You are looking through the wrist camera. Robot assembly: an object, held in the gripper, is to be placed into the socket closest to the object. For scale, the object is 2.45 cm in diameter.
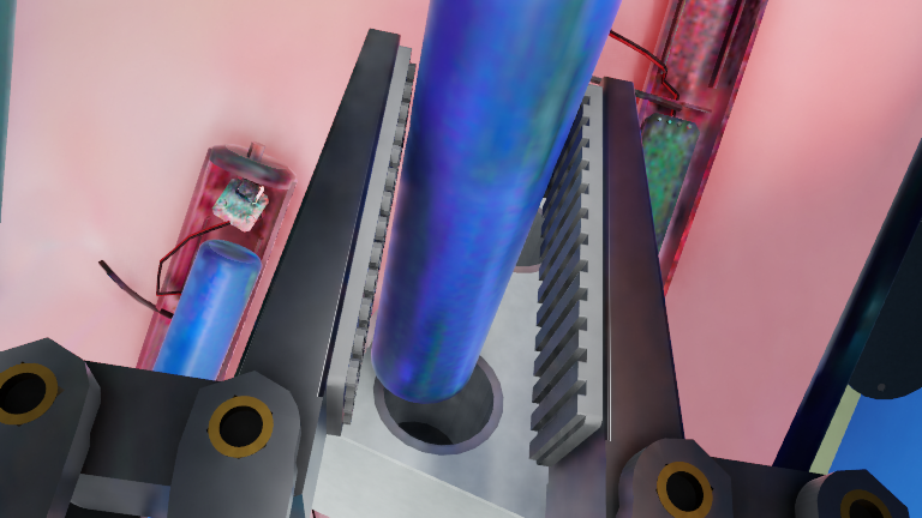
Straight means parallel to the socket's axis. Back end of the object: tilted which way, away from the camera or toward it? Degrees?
Toward the camera, 2°
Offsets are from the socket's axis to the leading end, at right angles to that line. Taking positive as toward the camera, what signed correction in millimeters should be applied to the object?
+5.5 mm
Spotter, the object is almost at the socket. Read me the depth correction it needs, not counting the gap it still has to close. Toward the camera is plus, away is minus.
+5.5 mm
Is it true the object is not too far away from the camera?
No
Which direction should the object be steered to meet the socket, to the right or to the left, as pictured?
It should be steered to the right.
